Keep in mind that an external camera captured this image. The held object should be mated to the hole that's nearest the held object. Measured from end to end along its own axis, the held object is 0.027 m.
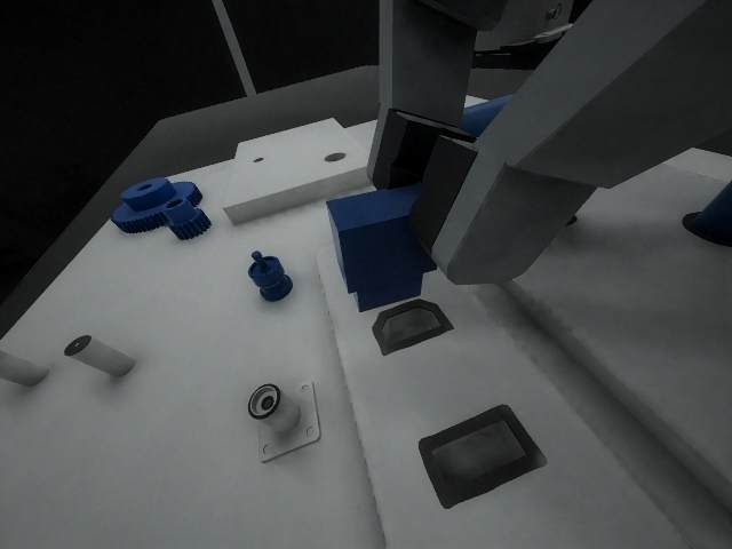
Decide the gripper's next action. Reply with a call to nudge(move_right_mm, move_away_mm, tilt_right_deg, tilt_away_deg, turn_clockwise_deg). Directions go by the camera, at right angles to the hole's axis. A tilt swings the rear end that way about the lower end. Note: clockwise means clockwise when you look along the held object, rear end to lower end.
nudge(5.9, 1.8, -5, -2, 0)
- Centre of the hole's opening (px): (408, 322)
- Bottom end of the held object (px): (385, 293)
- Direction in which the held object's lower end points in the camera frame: [0.07, 0.72, 0.69]
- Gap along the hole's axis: 18.6 mm
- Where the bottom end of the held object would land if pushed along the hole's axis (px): (391, 329)
